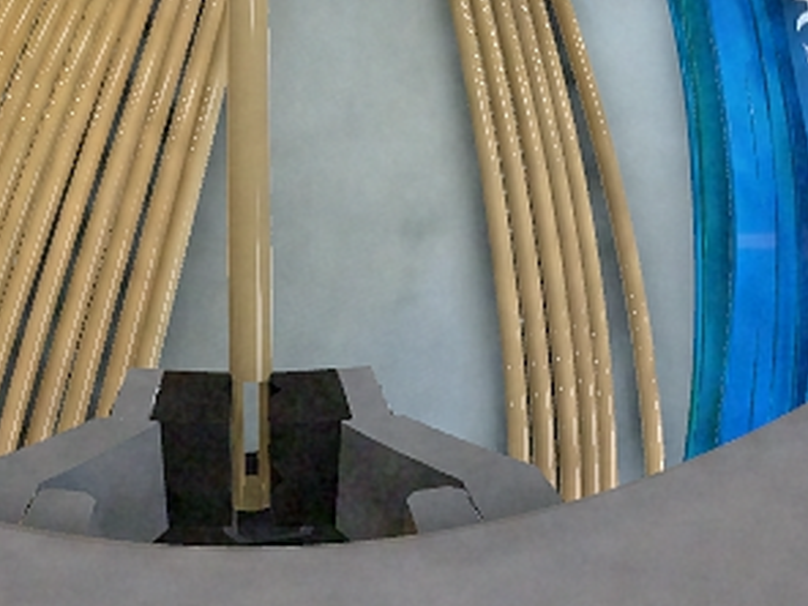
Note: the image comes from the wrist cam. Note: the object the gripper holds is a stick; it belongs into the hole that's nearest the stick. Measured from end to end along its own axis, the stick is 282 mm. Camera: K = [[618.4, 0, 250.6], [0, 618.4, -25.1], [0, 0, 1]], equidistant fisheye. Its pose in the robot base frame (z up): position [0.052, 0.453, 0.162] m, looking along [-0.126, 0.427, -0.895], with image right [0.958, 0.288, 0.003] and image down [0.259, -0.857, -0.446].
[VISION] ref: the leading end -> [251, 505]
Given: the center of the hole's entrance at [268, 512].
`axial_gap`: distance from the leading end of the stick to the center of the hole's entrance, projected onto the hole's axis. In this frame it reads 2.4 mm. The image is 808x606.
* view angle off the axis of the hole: 38 degrees
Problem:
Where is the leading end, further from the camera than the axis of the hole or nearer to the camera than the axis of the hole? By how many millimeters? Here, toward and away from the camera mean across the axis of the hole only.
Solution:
nearer, 0.4 mm
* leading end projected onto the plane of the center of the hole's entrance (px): [252, 514]
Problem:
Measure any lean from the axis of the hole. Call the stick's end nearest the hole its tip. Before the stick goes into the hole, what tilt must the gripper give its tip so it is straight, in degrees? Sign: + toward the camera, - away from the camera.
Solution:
-21°
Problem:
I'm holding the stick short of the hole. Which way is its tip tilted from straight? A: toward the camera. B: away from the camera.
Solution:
A
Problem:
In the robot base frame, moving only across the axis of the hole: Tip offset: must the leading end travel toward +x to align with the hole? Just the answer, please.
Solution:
yes
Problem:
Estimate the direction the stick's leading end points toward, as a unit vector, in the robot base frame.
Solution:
[0.29, -0.95, -0.14]
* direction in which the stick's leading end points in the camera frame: [0.01, 0.95, -0.32]
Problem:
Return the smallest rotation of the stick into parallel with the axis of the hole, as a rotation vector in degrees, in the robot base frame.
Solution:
[20, 6, 0]
